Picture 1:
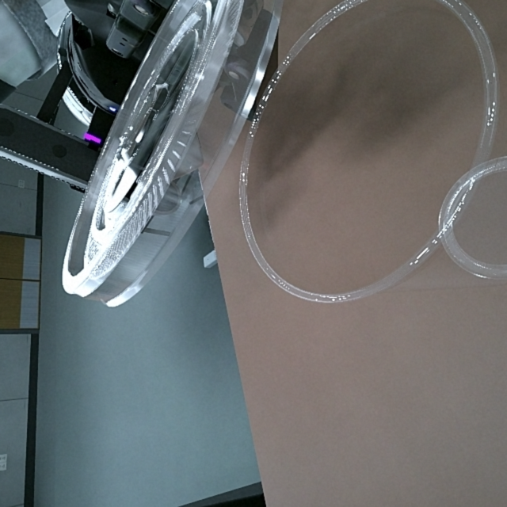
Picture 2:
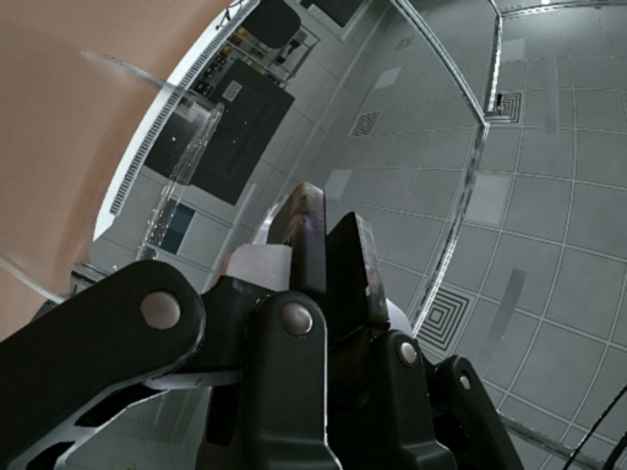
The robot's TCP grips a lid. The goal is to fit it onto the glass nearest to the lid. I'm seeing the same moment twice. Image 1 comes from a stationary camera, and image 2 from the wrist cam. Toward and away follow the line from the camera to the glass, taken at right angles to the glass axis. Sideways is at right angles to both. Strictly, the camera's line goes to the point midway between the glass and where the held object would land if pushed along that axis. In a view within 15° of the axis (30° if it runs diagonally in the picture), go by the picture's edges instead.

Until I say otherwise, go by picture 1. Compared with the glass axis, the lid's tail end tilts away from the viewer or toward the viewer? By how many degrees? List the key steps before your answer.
If it were straight, the lid would be seen about 69° from end-on
It's seen about 78° from end-on
Its tail end leans 78 - 69 = 9° away from the viewer, so its leading end points toward the viewer
=> Away, 9°
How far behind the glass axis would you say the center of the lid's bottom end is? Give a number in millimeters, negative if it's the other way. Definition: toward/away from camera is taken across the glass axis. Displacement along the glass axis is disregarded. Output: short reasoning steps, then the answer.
Picture 1: leading end at (170, 137), glass at (325, 147)
Picture 2: leading end at (239, 301), glass at (161, 217)
Let g be the gap along the axis, d the offset away from picture 1's camera, and s the offset downward in picture 1
s ≈ 12.9 mm
In picture 1 it looks 42.4 mm out along the axis: 0.74 g + 0.68 d - 0.05 s = 42.4
In picture 2 it looks 44.4 mm out along the axis: 1.0 g + 0.04 d - 0.03 s = 44.4
Solving: g = 44.2 mm, d = 15.2 mm
=> 15.2
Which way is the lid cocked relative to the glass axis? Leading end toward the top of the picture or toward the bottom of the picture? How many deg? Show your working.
Leading end at (170, 137)
10 mm back along its center line: (137, 119)
If it were straight, that would be at (136, 127)
The difference has a component of 6.9 px toward the top of the picture
At about 3.72 px/mm, that's 6.9 / 3.72 = 1.9 mm
Its tail end leans asin(1.9 / 10) = 11° that way, so its leading end points toward the bottom of the picture
=> Down, 11°
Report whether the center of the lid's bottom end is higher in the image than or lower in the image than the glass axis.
Lower
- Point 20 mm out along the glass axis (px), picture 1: (278, 128)
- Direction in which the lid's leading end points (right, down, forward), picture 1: [0.79, 0.35, 0.50]
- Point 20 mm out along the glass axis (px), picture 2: (205, 237)
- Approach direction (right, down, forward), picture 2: [-0.74, -0.40, -0.55]
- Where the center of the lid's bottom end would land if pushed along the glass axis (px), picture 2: (142, 265)
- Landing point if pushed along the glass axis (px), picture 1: (284, 174)
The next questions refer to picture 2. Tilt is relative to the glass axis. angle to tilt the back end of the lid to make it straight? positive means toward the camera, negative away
-14°
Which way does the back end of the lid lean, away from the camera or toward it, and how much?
Toward the camera, 14 degrees.
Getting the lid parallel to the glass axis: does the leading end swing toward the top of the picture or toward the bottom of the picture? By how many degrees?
0°
